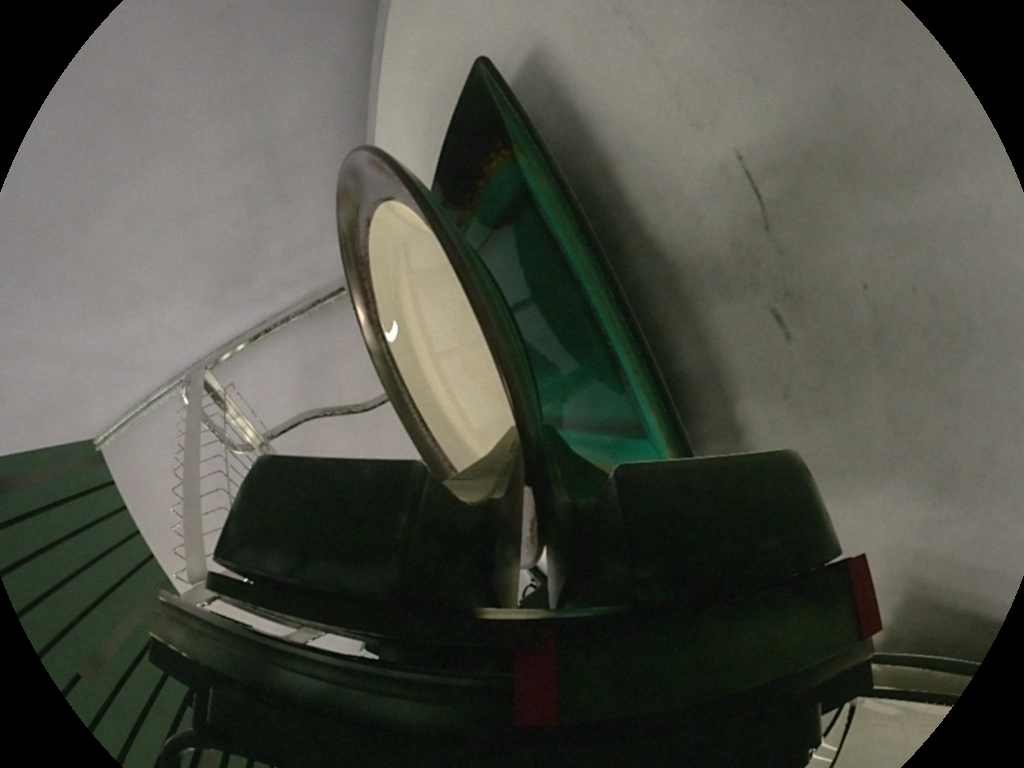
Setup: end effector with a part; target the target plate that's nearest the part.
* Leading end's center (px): (458,352)
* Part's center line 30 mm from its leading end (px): (408,373)
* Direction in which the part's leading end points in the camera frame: [0.82, -0.40, 0.42]
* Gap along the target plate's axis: 28.6 mm
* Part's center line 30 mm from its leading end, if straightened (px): (409,377)
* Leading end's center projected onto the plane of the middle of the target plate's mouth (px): (502,330)
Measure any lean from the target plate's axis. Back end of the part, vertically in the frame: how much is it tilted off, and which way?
3°, up
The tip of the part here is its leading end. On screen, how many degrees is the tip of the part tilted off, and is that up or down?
3°, down
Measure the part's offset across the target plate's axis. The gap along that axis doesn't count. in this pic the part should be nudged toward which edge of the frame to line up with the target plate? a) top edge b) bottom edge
b
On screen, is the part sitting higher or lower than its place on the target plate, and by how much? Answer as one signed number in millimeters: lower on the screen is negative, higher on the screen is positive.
+16.2 mm
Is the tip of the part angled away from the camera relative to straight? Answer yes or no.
yes
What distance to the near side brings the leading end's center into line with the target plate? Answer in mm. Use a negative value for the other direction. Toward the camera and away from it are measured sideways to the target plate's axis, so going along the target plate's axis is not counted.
6.1
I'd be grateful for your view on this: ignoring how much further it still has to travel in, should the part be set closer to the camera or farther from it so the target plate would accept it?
closer
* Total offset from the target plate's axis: 17.3 mm
